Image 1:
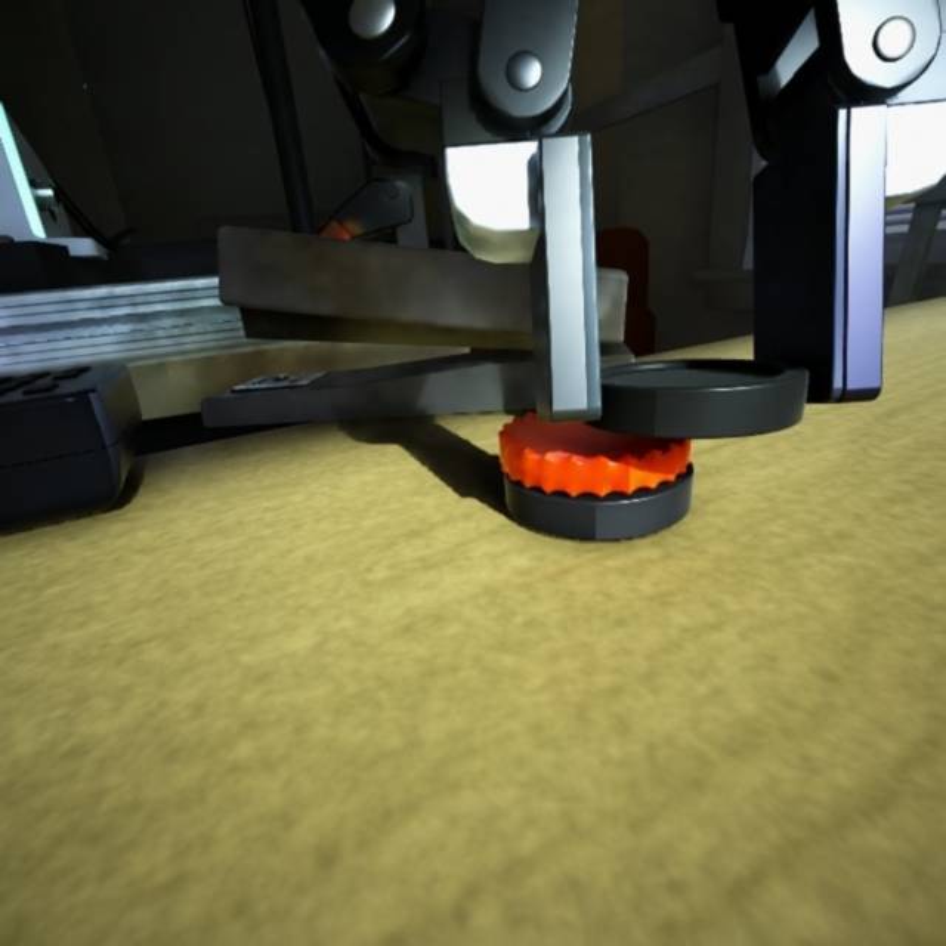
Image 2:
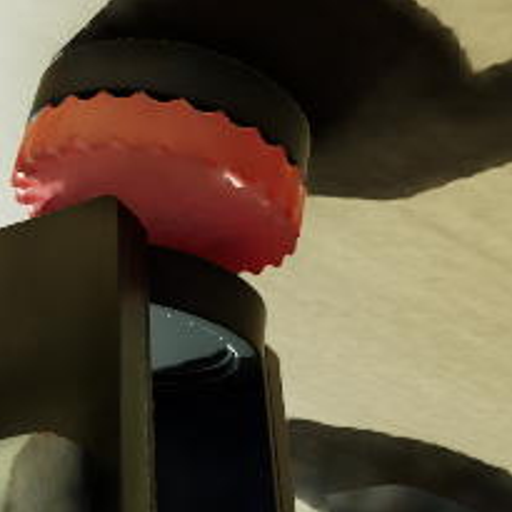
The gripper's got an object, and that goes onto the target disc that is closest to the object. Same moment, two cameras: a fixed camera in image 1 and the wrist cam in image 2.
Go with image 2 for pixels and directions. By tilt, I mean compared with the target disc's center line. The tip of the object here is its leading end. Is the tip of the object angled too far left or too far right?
Too far left
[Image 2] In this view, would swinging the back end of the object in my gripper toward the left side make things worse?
No
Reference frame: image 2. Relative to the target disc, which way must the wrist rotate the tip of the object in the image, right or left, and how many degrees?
Right, 3.9 degrees
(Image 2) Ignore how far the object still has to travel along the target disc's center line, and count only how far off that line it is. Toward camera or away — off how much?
15 mm away from the camera.
